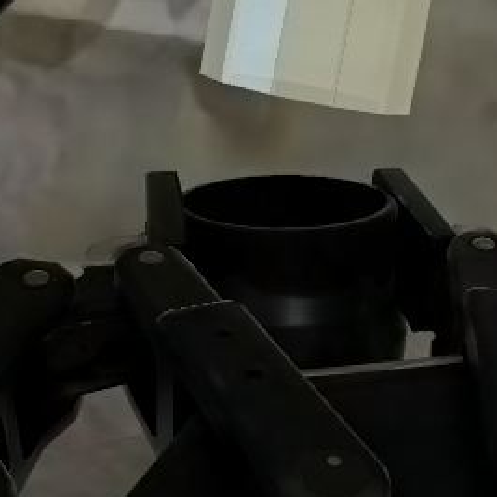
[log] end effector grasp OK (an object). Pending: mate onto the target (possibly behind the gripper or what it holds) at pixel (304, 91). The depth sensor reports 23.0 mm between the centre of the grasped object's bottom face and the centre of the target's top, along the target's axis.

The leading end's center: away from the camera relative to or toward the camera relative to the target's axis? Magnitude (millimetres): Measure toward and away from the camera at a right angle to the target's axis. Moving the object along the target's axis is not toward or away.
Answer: Can't tell exactly from this view: probably between 9.0 mm toward and 9.0 mm away. A closer look or another angle would help.
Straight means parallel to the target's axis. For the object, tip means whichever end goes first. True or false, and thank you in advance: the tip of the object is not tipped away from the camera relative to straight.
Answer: True
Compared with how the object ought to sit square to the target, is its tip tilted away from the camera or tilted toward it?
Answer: Toward it
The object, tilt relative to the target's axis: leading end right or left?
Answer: left
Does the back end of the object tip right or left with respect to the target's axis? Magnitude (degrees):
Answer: 11° right
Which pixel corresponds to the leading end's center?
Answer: (284, 197)
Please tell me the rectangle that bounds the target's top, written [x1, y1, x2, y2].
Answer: [202, 71, 407, 115]
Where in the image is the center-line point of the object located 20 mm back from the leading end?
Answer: (284, 287)
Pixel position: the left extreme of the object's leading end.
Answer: (173, 196)
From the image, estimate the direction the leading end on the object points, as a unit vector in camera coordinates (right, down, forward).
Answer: [-0.03, -0.99, -0.15]
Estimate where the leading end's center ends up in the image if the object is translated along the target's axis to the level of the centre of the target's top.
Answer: (306, 89)
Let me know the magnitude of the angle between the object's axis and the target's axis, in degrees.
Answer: 12
